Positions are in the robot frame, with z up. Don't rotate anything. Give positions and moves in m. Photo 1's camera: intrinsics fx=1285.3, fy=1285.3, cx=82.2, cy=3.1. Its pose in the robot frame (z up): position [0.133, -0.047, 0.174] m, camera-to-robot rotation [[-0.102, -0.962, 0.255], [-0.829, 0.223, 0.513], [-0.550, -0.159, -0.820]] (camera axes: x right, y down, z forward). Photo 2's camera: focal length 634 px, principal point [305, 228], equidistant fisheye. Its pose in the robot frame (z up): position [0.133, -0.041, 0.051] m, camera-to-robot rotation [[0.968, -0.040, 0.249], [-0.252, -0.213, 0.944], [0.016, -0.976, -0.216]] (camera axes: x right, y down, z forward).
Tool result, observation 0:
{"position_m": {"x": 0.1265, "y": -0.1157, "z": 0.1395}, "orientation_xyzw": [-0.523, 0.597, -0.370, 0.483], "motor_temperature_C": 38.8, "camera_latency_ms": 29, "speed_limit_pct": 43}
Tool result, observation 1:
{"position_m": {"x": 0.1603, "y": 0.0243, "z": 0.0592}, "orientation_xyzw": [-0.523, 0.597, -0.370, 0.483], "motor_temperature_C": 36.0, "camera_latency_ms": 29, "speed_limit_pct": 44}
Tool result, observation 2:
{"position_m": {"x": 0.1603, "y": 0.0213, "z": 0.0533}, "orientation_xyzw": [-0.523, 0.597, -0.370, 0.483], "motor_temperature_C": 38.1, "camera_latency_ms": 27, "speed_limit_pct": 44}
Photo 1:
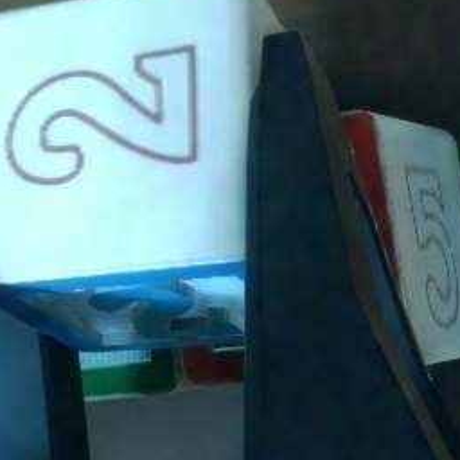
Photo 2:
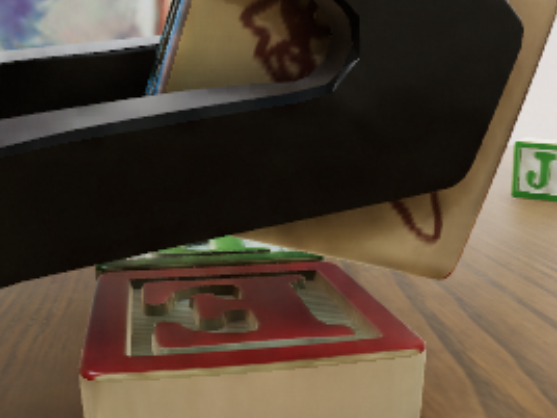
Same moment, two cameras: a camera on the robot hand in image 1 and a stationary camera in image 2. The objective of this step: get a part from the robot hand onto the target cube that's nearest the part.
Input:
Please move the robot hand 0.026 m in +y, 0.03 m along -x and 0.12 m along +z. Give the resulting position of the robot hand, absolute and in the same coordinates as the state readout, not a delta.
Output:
{"x": 0.1303, "y": 0.0473, "z": 0.1733}

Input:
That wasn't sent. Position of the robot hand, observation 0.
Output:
{"x": 0.1265, "y": -0.1157, "z": 0.1395}

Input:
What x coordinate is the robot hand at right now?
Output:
0.1603

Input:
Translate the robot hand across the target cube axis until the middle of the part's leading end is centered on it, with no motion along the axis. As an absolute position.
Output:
{"x": 0.1560, "y": 0.0168, "z": 0.0533}
